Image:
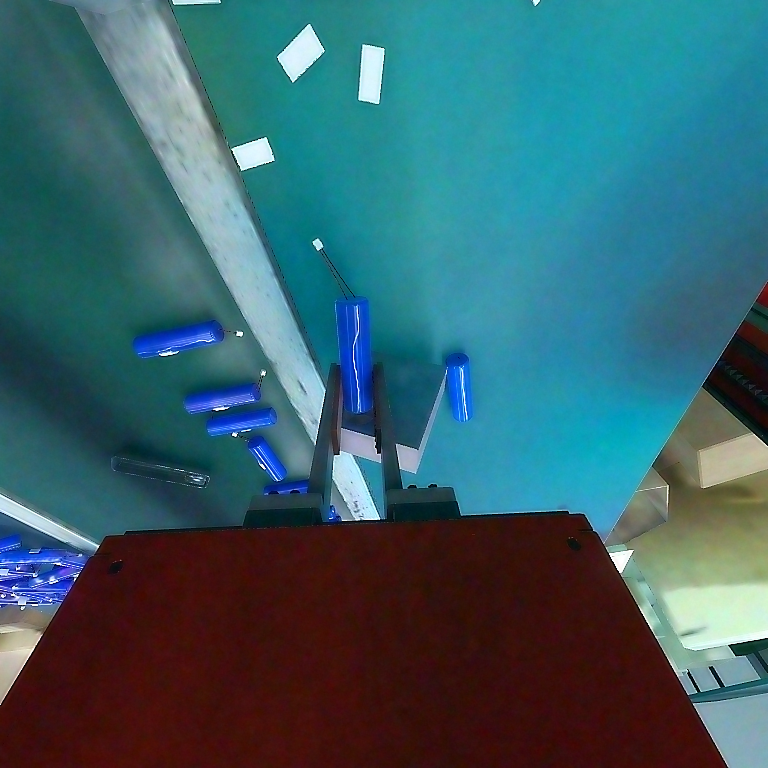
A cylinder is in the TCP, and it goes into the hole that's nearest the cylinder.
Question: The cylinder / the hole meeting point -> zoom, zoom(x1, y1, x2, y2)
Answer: zoom(260, 260, 420, 420)
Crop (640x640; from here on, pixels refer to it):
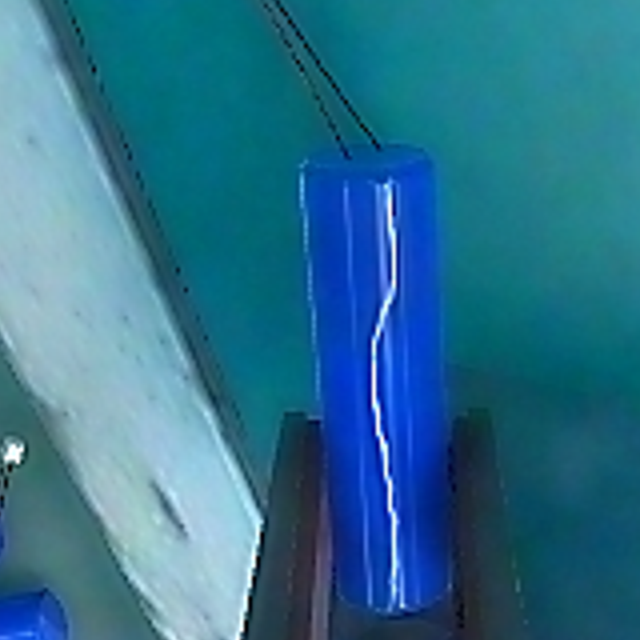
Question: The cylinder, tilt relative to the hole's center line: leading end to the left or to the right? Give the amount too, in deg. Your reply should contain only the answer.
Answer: Left, 1°
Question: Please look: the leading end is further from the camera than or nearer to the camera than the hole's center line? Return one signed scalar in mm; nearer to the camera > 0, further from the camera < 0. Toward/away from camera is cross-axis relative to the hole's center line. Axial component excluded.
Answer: -0.3
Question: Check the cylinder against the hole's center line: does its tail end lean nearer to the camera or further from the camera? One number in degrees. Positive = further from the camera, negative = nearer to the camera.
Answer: 16
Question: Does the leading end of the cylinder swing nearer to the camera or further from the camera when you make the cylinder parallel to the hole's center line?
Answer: Further
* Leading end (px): x=394, y=587
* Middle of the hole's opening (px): x=399, y=610
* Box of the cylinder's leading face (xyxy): [336, 558, 452, 617]
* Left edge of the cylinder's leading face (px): x=336, y=592
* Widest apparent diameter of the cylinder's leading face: 116 px
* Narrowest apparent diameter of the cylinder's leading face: 58 px
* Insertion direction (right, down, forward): [0.02, 0.74, 0.68]
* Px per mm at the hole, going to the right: 6.3
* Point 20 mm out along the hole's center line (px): x=390, y=519
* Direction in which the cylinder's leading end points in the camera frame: [0.02, 0.89, 0.45]
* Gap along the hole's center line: 5.1 mm
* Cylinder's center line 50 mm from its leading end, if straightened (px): x=368, y=324
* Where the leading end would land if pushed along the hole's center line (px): x=396, y=609
